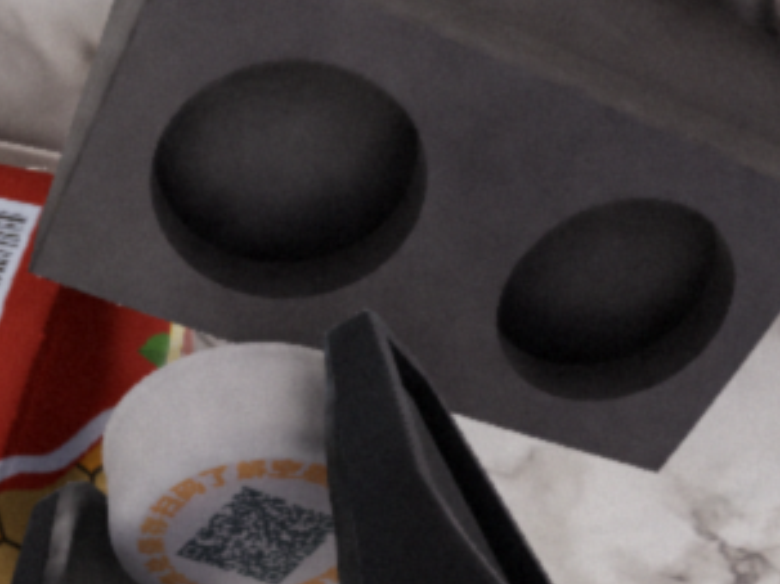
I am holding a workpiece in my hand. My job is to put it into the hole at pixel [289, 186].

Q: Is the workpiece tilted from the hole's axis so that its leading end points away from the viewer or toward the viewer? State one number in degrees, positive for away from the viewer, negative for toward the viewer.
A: -6
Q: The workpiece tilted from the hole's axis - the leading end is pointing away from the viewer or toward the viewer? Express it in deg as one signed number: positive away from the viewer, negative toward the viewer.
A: -6
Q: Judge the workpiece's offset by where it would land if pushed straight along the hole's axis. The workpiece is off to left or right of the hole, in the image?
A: Left
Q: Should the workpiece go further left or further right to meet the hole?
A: right
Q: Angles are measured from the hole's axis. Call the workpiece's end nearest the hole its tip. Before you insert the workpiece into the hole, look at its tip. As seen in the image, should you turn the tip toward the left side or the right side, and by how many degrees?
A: The right side, 4 degrees
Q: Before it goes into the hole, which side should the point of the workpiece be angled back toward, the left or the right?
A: It should be angled back toward the right.
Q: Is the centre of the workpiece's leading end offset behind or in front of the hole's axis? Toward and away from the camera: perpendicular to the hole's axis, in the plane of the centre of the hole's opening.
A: Behind
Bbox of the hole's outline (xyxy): [151, 60, 427, 298]
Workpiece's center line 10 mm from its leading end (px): (258, 518)
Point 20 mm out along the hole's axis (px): (299, 288)
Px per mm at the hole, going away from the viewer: 7.6
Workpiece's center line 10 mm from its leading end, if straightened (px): (251, 512)
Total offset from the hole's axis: 19 mm
